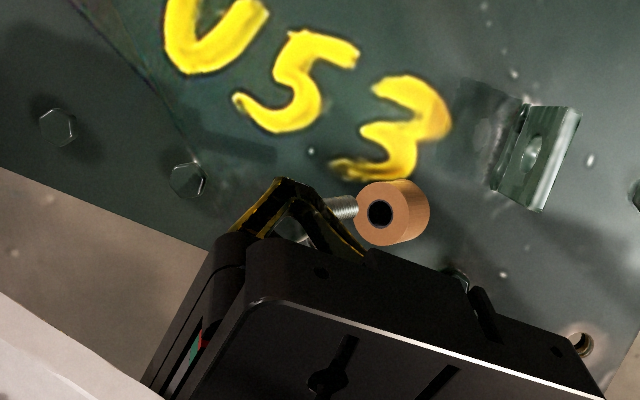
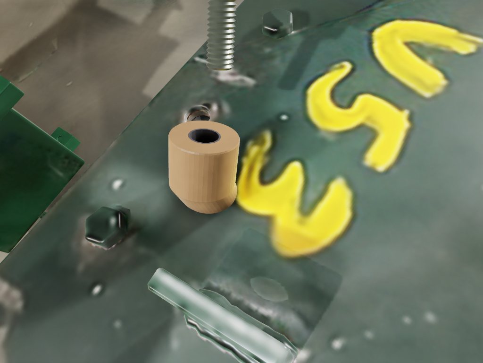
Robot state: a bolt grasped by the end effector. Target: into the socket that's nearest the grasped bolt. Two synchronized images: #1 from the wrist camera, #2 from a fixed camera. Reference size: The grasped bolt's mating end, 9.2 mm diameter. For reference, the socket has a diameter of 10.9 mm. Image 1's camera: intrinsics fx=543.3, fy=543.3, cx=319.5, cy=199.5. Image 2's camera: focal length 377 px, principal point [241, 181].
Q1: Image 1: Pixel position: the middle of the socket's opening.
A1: [379, 214]

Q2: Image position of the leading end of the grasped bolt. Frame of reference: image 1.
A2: [349, 206]

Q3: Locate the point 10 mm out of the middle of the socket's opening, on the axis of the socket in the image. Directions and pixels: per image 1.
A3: [368, 215]

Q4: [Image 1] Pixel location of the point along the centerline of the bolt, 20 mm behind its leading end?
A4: [316, 212]

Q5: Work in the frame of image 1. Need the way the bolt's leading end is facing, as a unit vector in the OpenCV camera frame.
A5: [0.62, -0.09, 0.78]

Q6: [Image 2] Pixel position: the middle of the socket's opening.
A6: [204, 135]

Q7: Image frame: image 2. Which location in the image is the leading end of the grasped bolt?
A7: [219, 67]

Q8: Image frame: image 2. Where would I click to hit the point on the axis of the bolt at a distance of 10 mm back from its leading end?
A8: [220, 36]

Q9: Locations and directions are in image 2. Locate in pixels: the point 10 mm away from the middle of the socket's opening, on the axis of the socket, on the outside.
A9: [205, 111]

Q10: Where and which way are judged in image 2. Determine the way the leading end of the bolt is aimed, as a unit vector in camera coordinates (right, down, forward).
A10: [-0.06, 0.87, 0.48]

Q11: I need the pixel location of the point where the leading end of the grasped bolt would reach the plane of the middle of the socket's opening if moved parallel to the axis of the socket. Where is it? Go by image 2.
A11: [215, 139]

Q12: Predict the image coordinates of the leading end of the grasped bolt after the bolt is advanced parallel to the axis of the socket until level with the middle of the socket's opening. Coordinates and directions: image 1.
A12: [382, 203]

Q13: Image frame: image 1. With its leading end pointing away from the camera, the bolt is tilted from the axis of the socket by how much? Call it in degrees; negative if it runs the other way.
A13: -5

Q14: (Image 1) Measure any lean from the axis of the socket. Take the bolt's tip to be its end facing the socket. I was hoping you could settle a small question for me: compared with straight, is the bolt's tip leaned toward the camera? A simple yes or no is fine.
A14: Yes

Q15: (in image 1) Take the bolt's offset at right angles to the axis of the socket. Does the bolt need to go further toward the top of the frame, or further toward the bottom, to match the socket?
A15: Further toward the bottom

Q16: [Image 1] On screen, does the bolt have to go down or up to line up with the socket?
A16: Down

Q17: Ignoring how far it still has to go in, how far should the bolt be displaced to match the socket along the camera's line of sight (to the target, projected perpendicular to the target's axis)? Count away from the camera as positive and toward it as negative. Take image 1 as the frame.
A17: +1.7 mm

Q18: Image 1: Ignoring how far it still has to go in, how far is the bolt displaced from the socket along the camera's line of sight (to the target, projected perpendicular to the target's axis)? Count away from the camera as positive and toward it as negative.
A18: -1.7 mm

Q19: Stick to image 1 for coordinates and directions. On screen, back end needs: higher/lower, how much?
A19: Higher, 2°

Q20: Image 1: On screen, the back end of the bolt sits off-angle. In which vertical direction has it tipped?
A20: Down

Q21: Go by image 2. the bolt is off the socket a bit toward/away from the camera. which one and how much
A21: toward, 2.1 mm

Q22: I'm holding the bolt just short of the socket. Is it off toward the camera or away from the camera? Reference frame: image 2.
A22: It's off toward the camera.

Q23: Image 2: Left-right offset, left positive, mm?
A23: -4.1 mm

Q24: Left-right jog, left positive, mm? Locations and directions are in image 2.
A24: 4.1 mm
